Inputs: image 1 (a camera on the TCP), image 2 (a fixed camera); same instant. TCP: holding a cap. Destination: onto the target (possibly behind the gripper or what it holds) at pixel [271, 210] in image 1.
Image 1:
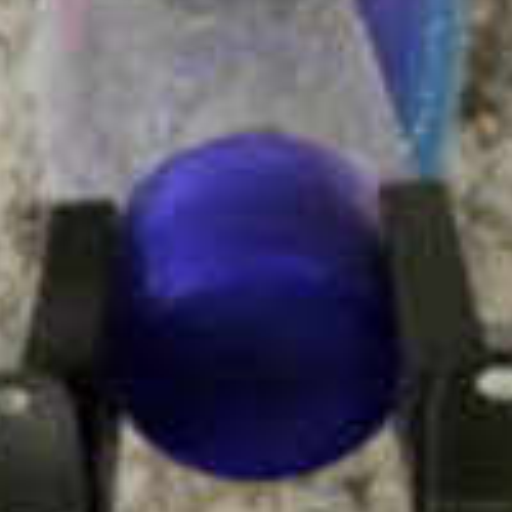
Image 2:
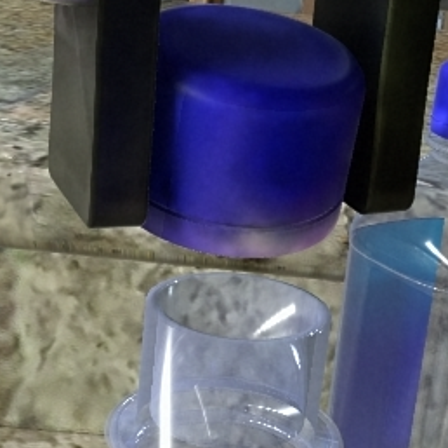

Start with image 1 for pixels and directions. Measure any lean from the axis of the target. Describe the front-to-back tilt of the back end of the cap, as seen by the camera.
Leaning away from the camera
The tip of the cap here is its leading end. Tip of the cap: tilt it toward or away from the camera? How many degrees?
Away, 13.5°
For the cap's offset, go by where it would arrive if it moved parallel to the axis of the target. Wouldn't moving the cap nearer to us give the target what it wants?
No
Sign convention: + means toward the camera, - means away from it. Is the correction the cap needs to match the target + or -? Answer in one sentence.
The correction is -.
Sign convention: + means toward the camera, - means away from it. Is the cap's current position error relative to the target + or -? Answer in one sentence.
The error is +.
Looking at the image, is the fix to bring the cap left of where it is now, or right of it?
The fix is to bring it right.
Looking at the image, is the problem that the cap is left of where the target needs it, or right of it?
It's left of it.
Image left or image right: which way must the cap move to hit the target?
Image right
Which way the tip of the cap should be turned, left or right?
It should be turned to the left.
